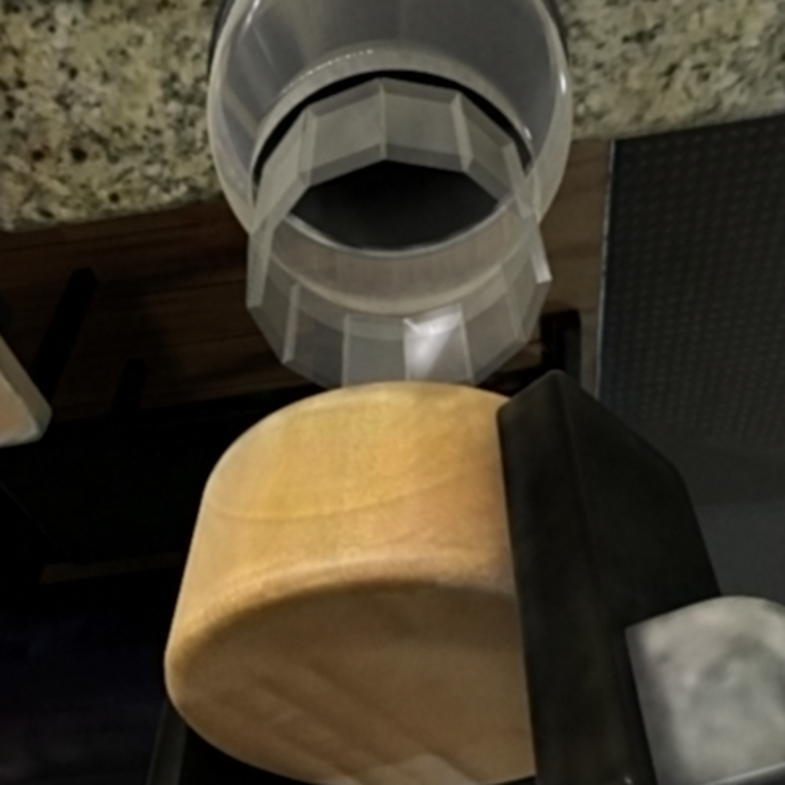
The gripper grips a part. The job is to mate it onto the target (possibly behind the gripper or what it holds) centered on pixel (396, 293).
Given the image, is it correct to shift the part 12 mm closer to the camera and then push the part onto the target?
Yes. It's already straight, so go ahead.
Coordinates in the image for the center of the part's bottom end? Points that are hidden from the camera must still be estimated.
[406, 531]
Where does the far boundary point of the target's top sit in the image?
[401, 404]
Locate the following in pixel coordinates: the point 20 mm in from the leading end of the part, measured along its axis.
[408, 680]
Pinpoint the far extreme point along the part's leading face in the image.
[411, 635]
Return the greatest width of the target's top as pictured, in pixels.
304 px
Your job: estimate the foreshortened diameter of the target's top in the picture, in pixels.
257 px
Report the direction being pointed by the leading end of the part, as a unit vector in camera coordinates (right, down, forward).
[0.00, -0.72, 0.69]
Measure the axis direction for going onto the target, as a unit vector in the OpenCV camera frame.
[-0.03, -0.74, 0.67]
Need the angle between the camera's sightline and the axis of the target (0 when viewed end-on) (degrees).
34.9°
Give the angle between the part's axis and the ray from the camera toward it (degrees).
51.5°
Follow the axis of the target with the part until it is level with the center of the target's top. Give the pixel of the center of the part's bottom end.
[399, 358]
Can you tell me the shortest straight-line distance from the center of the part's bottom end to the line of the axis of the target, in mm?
12 mm
